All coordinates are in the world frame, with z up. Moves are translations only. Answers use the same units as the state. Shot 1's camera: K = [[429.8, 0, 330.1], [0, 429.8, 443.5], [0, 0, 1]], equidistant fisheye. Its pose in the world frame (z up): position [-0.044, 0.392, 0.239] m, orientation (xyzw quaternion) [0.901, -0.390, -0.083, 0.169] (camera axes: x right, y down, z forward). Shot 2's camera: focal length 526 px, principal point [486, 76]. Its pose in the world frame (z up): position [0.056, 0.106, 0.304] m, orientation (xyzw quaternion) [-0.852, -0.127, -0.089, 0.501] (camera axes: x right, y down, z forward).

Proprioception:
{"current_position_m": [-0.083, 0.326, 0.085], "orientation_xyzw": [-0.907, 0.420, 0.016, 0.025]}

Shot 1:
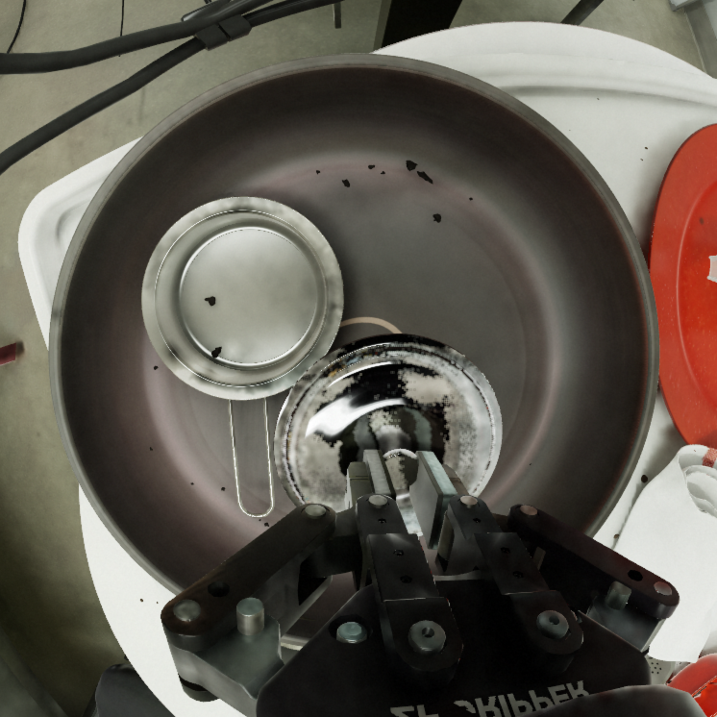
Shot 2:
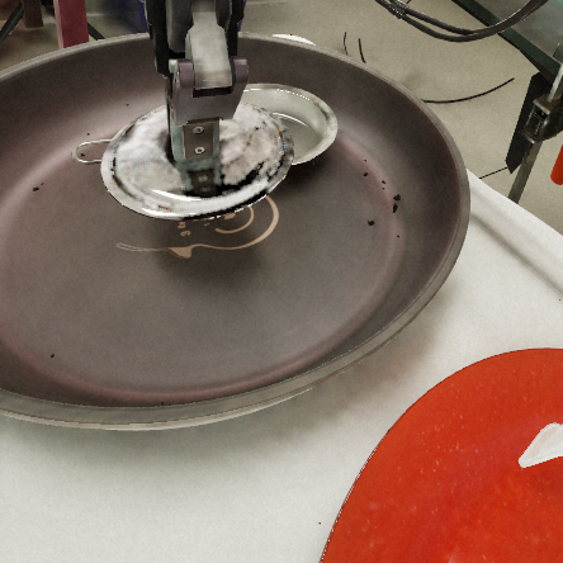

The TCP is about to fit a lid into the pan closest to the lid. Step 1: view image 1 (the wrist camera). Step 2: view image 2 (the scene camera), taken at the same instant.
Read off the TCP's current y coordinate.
0.326 m

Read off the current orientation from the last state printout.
[-0.907, 0.420, 0.016, 0.025]

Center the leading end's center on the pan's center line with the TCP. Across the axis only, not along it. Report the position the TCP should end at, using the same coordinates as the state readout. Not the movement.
[-0.078, 0.345, 0.085]

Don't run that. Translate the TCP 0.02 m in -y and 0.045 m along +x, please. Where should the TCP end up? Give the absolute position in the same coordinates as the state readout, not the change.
[-0.038, 0.306, 0.085]
